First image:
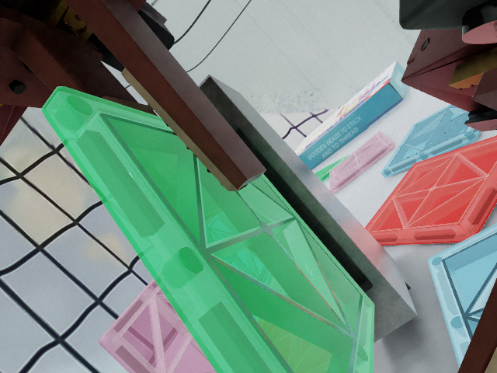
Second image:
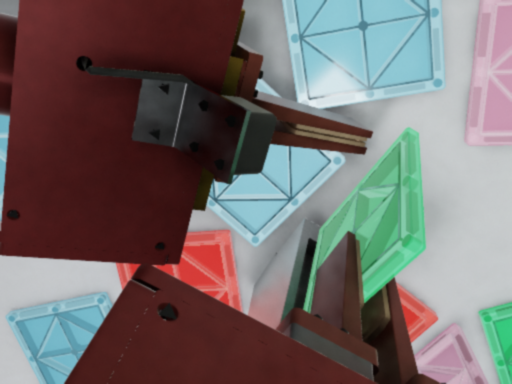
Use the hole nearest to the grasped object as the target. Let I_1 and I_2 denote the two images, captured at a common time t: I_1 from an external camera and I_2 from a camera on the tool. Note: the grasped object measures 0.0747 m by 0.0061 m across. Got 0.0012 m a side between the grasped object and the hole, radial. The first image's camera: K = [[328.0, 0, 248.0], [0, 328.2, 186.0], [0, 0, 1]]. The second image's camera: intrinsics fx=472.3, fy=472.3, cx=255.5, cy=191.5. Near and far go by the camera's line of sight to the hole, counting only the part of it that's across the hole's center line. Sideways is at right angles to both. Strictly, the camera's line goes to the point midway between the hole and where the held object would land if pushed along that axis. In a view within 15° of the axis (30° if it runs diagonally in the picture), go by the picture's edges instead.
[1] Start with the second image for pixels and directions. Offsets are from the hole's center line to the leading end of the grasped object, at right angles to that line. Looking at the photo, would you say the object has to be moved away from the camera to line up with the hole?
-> No
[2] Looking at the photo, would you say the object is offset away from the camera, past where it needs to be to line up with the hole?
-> Yes
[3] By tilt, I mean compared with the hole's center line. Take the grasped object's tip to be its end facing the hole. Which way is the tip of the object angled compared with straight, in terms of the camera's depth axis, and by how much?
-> Away from the camera, 4°
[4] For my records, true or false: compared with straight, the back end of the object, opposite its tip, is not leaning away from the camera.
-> True
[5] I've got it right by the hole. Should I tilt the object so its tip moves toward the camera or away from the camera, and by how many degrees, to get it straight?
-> Tip toward the camera, 4°
